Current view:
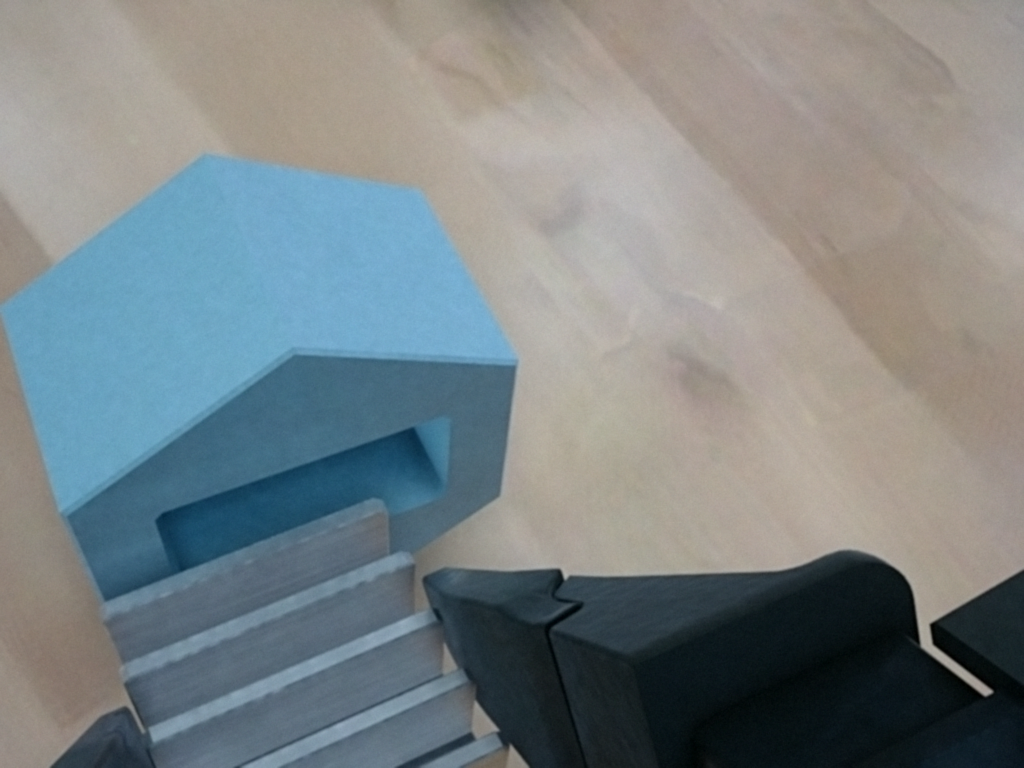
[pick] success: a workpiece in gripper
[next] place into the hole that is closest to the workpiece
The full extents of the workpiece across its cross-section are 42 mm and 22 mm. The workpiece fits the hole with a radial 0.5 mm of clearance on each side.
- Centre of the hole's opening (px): (312, 505)
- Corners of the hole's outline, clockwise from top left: (153, 515), (450, 413), (446, 496), (179, 593)
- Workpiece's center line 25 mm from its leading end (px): (315, 730)
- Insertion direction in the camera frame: [-0.43, -0.75, 0.51]
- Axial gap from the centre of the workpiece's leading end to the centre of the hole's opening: 0.0035 m
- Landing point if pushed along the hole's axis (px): (245, 565)
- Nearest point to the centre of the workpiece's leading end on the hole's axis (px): (321, 524)
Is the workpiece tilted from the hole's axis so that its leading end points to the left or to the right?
Left
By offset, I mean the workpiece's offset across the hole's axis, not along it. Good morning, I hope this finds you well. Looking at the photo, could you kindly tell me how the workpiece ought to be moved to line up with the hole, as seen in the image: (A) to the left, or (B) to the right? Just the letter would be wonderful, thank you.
B
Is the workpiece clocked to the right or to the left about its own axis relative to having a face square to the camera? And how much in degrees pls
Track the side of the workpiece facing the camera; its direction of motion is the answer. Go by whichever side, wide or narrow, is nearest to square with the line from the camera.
Right, 5°
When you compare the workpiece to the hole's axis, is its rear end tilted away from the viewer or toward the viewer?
Toward
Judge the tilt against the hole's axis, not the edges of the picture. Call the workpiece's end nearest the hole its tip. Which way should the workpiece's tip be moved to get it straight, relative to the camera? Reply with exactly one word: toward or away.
toward
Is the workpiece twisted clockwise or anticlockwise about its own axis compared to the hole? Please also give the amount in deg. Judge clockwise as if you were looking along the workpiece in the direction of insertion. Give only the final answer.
0°
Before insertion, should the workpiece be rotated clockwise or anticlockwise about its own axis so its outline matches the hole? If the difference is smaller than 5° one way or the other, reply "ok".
ok
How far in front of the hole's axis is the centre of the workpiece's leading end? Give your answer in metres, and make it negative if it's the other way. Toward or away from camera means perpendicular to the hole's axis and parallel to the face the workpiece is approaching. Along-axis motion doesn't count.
-0.0091
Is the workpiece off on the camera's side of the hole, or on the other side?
the other side
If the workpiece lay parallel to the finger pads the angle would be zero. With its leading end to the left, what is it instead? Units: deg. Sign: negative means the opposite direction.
0
